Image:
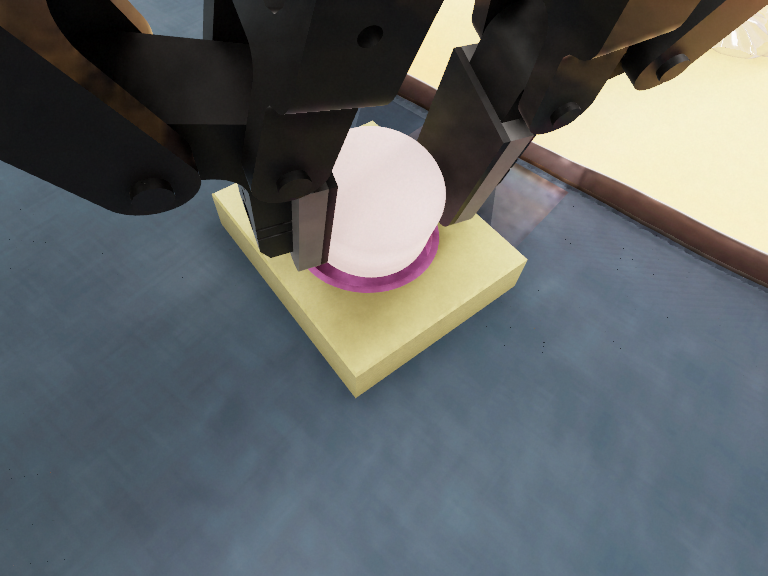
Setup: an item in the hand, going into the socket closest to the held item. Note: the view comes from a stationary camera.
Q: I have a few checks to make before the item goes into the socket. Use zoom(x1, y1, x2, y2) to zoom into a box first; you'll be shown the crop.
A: zoom(220, 50, 490, 320)
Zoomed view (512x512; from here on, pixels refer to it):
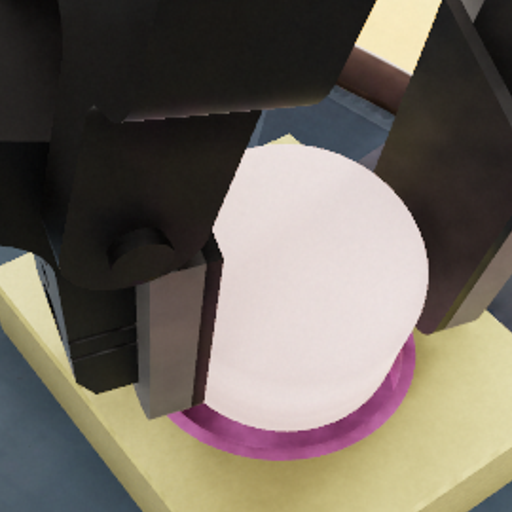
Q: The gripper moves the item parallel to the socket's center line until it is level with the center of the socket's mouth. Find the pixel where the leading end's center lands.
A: (279, 342)
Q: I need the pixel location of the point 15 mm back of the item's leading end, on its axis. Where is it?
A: (297, 262)
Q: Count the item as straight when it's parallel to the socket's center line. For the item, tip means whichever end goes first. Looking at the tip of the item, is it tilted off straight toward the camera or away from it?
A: Away
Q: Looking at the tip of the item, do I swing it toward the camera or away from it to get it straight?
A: Toward
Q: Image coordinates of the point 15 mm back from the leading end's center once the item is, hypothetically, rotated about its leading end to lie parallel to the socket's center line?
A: (283, 235)
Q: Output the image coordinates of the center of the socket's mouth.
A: (278, 344)
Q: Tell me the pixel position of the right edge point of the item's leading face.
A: (396, 330)
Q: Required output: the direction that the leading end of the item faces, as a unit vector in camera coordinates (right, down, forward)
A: [-0.17, 0.32, 0.93]
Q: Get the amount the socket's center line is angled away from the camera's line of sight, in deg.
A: 40 degrees
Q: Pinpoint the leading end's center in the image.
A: (280, 318)
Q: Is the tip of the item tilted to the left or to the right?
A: The tip is tilted to the left.
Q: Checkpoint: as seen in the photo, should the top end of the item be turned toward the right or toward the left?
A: left
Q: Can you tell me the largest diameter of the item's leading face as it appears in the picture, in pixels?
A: 241 px
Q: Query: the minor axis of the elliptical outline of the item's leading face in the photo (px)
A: 213 px
